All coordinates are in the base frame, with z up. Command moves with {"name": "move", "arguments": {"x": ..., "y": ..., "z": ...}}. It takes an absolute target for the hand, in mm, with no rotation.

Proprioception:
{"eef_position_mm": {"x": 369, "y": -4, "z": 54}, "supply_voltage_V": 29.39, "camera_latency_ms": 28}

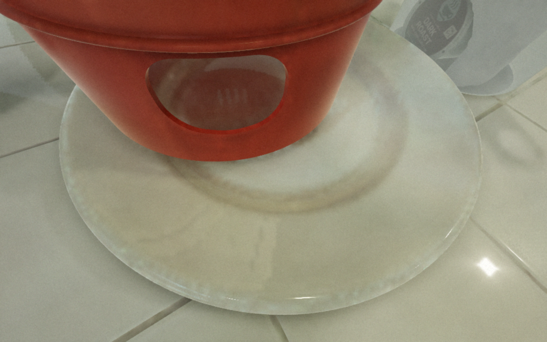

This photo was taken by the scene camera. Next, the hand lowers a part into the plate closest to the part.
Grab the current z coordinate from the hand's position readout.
54
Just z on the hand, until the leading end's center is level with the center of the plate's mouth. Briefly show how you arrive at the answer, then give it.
Now at {"x": 369, "y": -4, "z": 54}
Move by {"x": 0, "y": 0, "z": -5}
x: 369 + 0 = 369
y: -4 + 0 = -4
z: 54 - 5 = 49
Answer: {"name": "move", "arguments": {"x": 369, "y": -4, "z": 49}}
